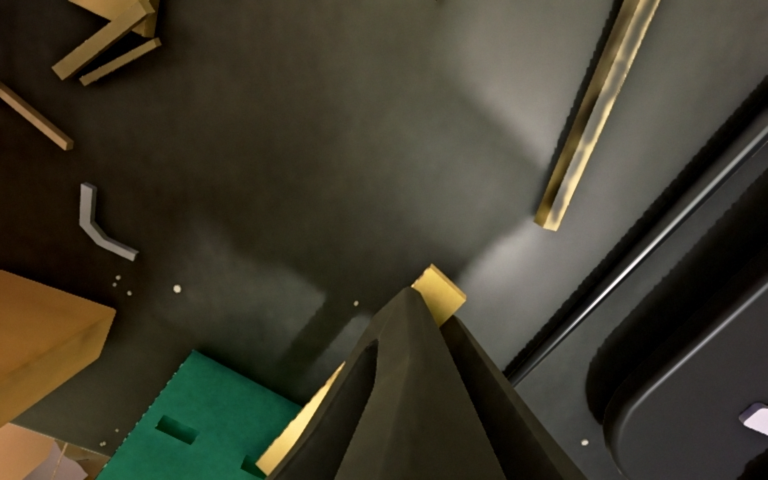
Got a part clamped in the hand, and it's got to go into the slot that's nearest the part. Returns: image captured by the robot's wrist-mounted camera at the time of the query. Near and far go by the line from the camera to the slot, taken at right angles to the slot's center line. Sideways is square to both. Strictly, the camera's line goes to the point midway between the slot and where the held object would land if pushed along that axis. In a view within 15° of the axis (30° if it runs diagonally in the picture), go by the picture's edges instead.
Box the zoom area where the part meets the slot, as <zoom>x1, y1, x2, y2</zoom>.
<zoom>210, 380, 310, 480</zoom>
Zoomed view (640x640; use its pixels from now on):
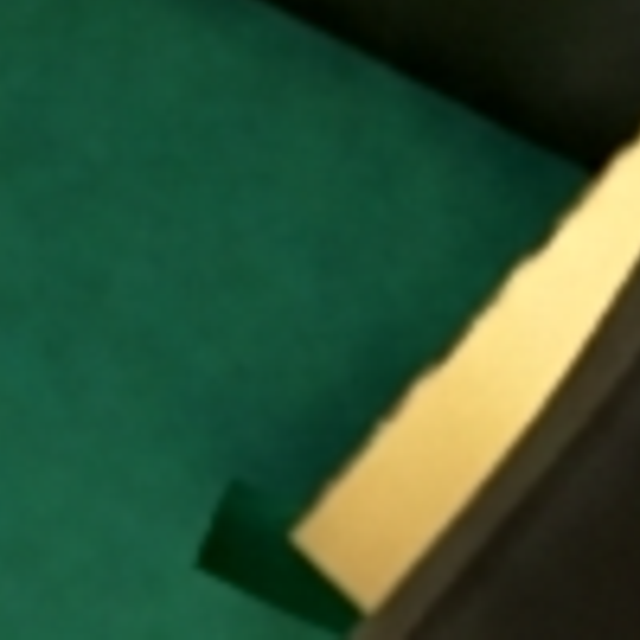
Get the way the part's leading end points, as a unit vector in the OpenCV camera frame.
[-0.59, 0.72, 0.37]
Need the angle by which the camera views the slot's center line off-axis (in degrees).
33
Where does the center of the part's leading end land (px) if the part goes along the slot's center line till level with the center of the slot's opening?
[360, 615]
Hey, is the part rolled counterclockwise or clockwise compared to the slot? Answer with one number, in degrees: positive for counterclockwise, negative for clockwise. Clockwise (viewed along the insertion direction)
-16
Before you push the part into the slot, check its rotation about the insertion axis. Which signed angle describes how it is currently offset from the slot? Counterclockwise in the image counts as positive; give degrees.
-16°
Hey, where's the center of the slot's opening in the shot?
[322, 574]
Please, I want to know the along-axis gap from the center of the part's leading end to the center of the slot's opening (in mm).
2
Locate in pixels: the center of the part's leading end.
[382, 591]
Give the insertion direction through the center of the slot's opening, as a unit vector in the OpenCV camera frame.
[-0.57, 0.72, 0.39]
